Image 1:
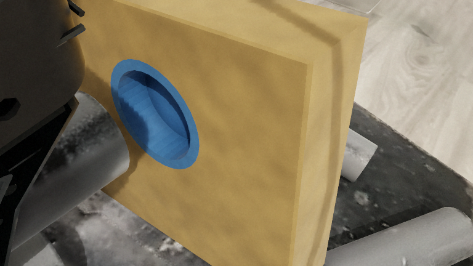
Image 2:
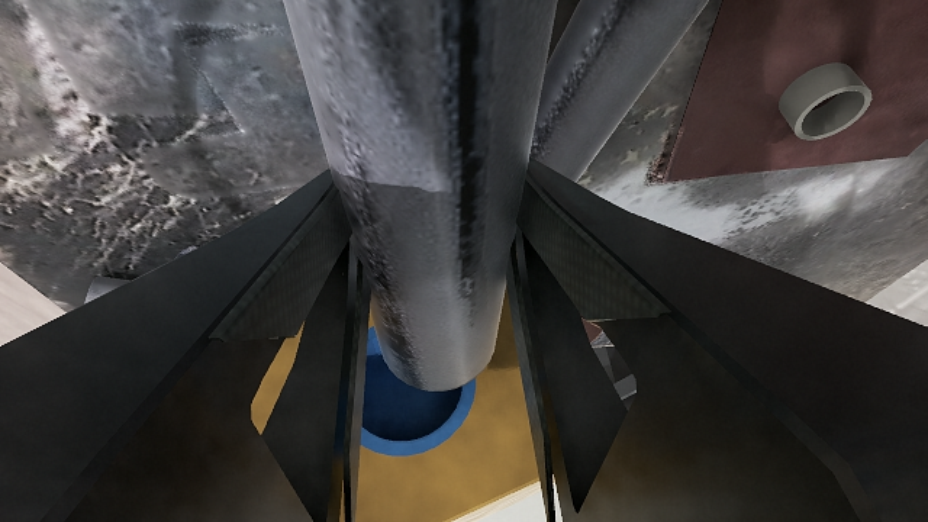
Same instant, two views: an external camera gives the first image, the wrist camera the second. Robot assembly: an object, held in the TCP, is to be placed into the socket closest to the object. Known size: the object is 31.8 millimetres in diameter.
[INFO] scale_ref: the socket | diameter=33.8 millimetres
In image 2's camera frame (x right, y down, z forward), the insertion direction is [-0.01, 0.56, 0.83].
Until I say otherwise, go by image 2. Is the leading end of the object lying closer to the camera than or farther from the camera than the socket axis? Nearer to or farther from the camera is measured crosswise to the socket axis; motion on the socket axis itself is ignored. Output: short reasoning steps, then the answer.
Image 2: leading end at [438, 335], socket at [404, 381]
Image 1: leading end at [97, 132], socket at [152, 117]
Let g be the gap along the axis, d the offset away from image 2's camera, and s the offset to the right in image 2
s ≈ 11.3 mm
In image 2 it looks 9.3 mm out along the axis: 0.36 g + 0.93 d - 0.1 s = 9.3
In image 1 it looks 17.9 mm out along the axis: 0.86 g + 0.4 d + 0.3 s = 17.9
Solving: g = 14.2 mm, d = 5.7 mm
Final answer: Farther

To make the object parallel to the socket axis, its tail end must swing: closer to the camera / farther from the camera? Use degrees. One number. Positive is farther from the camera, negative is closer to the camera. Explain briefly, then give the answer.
If it were straight, the object would be seen about 25° from end-on
It's seen about 26° from end-on
Its tail end leans 26 - 25 = 1° farther from the camera, so its leading end points closer to the camera
Final answer: -1

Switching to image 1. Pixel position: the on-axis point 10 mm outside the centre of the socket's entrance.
[129, 131]

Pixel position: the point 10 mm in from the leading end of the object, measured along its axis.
[72, 148]

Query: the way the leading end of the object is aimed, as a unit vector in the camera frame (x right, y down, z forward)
[0.62, -0.49, 0.61]

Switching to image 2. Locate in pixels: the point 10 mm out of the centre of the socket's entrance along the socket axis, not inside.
[401, 368]

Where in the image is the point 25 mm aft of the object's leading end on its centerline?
[436, 288]

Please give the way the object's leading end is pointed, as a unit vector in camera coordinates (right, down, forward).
[-0.02, 0.56, 0.83]

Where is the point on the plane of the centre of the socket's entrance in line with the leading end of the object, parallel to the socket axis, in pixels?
[439, 355]

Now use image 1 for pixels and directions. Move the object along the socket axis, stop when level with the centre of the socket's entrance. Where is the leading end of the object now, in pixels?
[129, 113]
